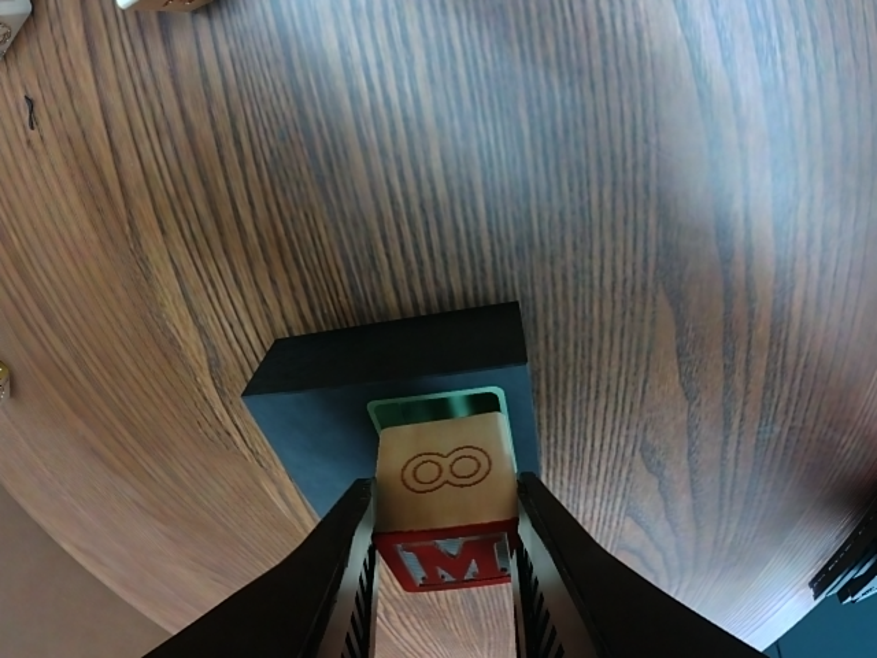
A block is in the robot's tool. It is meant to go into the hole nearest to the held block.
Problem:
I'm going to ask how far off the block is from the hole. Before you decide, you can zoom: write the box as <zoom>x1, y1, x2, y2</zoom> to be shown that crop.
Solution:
<zoom>290, 340, 580, 630</zoom>
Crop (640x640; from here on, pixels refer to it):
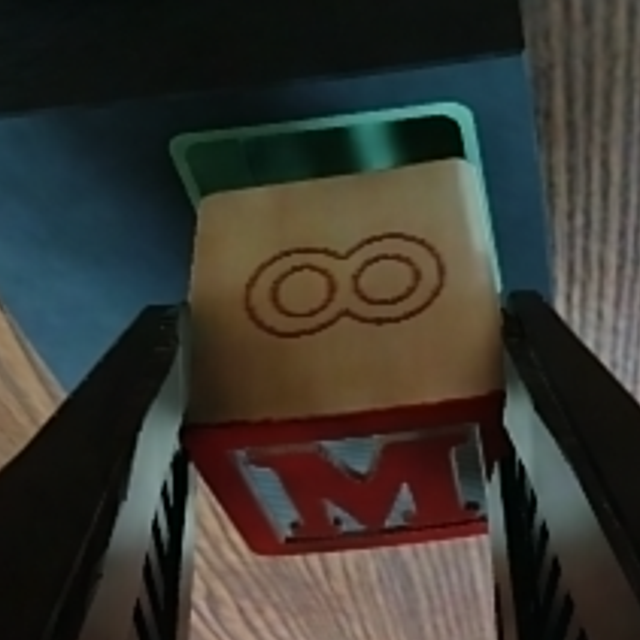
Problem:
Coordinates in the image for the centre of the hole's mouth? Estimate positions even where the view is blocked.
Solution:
(344, 225)
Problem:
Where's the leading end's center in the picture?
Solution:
(355, 261)
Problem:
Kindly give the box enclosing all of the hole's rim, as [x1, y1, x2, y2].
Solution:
[178, 111, 490, 313]
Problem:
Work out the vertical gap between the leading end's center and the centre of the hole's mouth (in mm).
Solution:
7.1 mm
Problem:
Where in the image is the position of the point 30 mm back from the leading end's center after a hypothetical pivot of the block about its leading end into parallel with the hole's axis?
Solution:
(338, 490)
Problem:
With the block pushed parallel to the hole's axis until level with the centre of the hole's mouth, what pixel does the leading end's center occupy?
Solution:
(359, 217)
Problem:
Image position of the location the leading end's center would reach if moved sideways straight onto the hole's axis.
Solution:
(340, 269)
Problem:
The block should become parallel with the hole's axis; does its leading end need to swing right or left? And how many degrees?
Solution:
right, 5 degrees
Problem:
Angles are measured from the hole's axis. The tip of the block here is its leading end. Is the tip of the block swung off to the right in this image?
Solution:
No.
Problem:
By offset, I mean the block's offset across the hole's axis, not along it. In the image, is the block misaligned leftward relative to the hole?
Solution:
No
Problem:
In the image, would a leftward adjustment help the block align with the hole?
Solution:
Yes
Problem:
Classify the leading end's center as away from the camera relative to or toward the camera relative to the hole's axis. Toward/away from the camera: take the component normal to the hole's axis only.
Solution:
toward
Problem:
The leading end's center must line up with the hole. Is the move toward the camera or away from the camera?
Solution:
away
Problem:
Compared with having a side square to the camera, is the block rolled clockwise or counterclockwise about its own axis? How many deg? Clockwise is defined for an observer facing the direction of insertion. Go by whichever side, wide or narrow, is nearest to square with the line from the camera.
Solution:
counterclockwise, 8 degrees
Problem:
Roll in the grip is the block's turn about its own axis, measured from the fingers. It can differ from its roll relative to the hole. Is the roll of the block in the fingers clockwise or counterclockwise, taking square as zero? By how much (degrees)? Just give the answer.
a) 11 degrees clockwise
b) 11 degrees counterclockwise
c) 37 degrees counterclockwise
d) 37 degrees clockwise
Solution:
b
